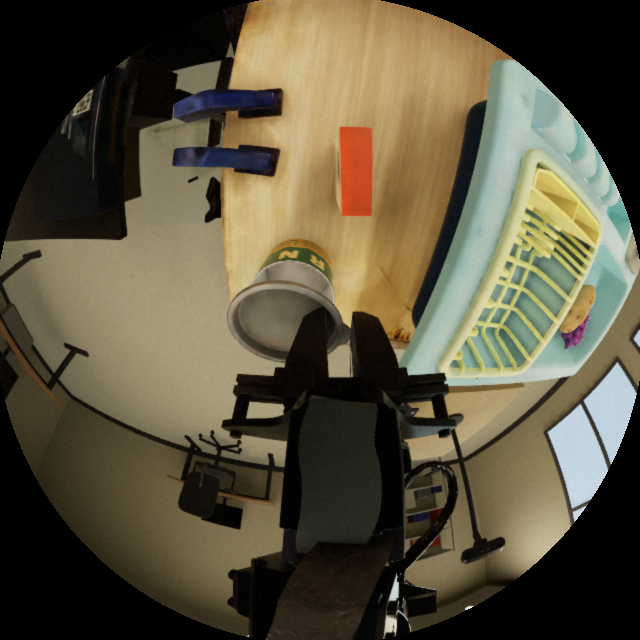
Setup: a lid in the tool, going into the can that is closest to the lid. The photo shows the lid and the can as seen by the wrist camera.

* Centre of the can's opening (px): [291, 300]
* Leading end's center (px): [285, 320]
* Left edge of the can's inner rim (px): [251, 291]
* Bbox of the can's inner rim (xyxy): [251, 261, 332, 331]
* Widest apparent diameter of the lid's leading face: 98 px
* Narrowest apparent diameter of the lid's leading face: 68 px
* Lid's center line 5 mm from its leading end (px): [284, 326]
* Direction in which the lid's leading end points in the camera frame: [0.03, -0.72, 0.69]
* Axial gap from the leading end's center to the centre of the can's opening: 37.3 mm
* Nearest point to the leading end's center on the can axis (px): [284, 333]
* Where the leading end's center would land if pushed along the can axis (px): [293, 288]

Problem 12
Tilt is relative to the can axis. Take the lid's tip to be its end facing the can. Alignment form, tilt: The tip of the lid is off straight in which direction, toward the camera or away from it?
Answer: The tip is off straight by 8° toward the camera.

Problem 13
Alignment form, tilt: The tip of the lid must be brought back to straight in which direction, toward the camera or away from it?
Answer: The tip must be brought back 8° away from the camera.

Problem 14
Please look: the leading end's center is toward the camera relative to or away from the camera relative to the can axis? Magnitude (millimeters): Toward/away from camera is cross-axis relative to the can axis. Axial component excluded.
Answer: Toward, 10.5 mm

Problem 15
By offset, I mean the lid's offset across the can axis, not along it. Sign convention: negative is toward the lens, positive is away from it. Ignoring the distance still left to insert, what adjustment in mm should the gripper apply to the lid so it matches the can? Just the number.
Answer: 10.5
